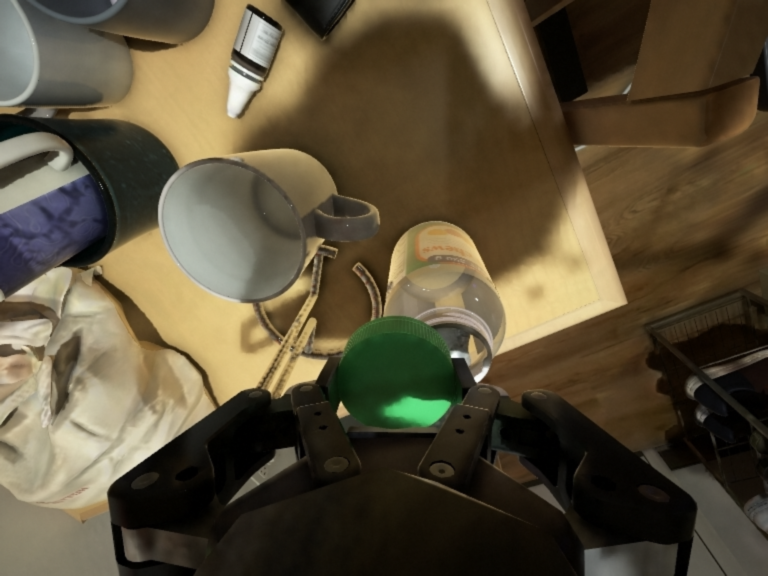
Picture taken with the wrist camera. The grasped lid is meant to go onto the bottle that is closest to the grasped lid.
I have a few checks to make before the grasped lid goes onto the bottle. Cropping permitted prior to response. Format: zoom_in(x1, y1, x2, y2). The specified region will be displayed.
zoom_in(270, 190, 570, 490)
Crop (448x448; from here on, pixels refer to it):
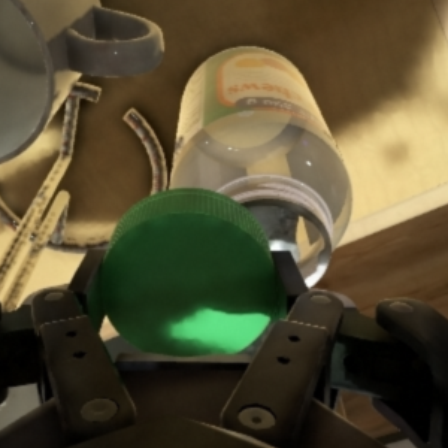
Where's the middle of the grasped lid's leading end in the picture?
(188, 262)
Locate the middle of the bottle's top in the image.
(265, 252)
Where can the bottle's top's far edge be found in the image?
(266, 302)
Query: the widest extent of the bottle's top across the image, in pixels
130 px
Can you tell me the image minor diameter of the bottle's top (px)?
103 px
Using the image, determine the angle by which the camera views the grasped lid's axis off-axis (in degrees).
32°
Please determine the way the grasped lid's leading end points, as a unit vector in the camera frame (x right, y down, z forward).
[0.06, -0.33, 0.94]
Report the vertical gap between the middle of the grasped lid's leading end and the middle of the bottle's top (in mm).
11 mm
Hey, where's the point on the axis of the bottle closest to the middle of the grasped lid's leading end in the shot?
(268, 271)
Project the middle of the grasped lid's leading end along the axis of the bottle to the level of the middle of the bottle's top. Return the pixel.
(189, 243)
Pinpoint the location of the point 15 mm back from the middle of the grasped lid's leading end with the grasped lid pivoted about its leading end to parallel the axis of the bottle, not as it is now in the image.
(186, 290)
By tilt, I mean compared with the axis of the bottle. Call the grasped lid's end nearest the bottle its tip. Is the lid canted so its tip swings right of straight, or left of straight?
Left
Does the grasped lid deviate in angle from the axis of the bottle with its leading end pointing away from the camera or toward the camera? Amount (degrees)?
Away, 7°
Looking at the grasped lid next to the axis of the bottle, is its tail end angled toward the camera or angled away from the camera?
Toward
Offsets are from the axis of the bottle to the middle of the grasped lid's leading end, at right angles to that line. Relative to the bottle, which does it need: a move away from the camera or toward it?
away
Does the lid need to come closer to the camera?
No.
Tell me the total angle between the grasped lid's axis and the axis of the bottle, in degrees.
7°
